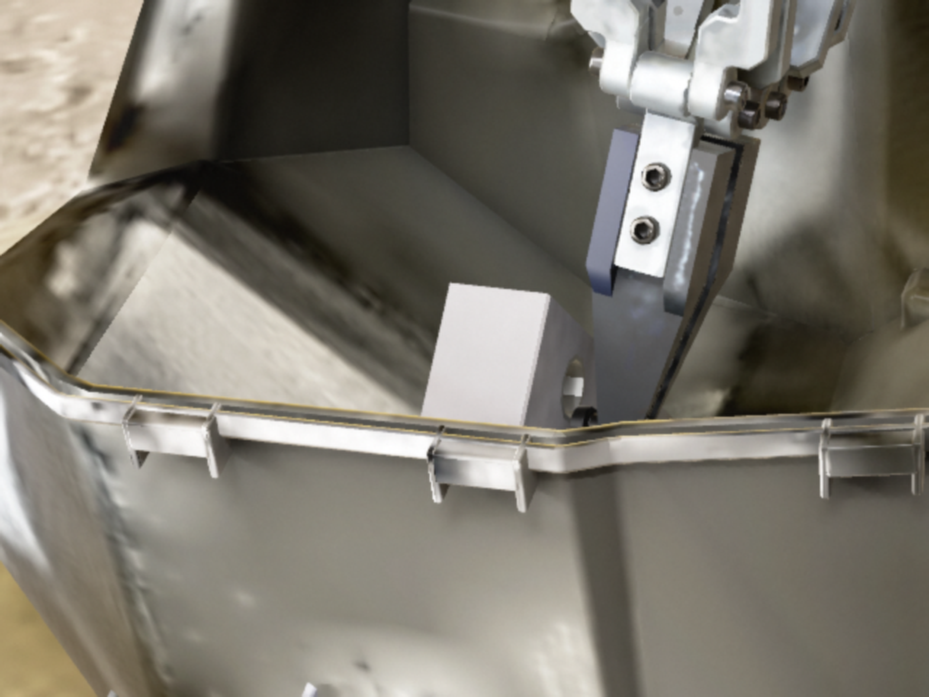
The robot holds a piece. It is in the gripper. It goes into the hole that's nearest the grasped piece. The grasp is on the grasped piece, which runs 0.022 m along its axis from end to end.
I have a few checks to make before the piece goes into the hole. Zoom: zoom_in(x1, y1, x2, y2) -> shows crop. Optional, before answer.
zoom_in(440, 350, 670, 580)
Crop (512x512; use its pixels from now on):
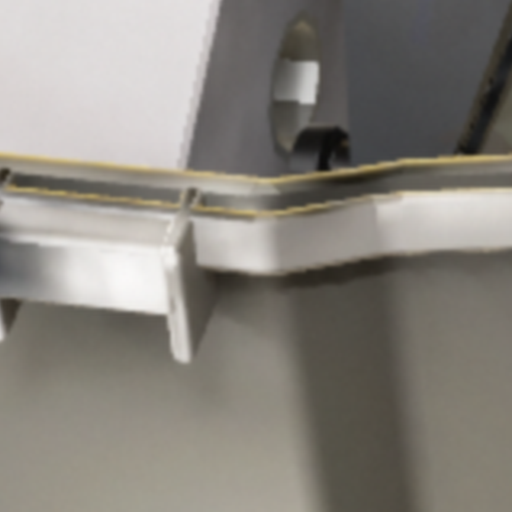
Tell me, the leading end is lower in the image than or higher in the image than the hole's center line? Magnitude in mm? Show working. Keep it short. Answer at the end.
Leading end at [305, 163], hole at [295, 86]
Gap along the axis ≈ 1.2 mm
Pushed straight in, it lands at [293, 161]
Its miss has a component of 75.3 px down in the image
Scale that way ≈ 11.66 px/mm
Offset = 75.3 / 11.66 = 6.5 mm
Answer: 6.5 mm lower
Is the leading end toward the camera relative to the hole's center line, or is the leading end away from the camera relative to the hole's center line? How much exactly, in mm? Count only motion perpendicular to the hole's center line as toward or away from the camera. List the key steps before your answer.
Leading end at [305, 163], hole at [295, 86]
Gap along the axis ≈ 1.2 mm
Pushed straight in, it lands at [293, 161]
Its miss has a component of 6.4 px away from the camera
Scale that way ≈ 3.91 px/mm
Offset = 6.4 / 3.91 = 1.6 mm
Answer: 1.6 mm away
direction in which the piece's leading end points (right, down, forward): [-0.88, -0.12, 0.46]
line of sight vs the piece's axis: 65°
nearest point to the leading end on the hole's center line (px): [308, 87]
